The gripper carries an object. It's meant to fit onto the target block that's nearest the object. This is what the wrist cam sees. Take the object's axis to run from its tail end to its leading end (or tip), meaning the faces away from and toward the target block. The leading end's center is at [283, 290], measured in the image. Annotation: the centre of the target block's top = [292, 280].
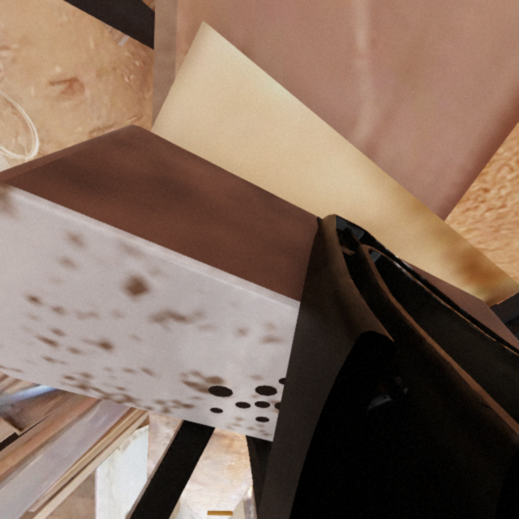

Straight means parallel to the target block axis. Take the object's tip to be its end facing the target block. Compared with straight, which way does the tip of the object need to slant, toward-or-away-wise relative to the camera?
Away from the camera
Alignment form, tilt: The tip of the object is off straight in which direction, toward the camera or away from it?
The tip is off straight by 7.8° toward the camera.
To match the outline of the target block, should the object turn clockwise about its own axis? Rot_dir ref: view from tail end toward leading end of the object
Yes
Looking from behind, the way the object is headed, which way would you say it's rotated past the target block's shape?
Counterclockwise.
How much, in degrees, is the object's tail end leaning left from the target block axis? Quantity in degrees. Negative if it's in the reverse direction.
1.2
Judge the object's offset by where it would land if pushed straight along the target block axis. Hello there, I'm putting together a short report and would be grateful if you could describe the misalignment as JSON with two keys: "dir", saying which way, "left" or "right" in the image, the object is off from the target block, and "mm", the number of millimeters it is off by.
{"dir": "left", "mm": 4}
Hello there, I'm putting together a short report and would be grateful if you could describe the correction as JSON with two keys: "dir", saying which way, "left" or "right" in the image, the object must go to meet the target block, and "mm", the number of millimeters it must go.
{"dir": "right", "mm": 4}
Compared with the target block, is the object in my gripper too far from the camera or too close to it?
It's too close to the camera.
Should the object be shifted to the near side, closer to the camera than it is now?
No
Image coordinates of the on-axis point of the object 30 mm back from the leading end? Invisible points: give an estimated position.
[284, 375]
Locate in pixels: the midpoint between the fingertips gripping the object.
[277, 307]
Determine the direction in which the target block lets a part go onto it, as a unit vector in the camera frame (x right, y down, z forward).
[0.07, -0.51, 0.86]
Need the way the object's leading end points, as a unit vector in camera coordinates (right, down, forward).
[0.07, -0.62, 0.78]
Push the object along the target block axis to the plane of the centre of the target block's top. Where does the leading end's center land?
[283, 275]
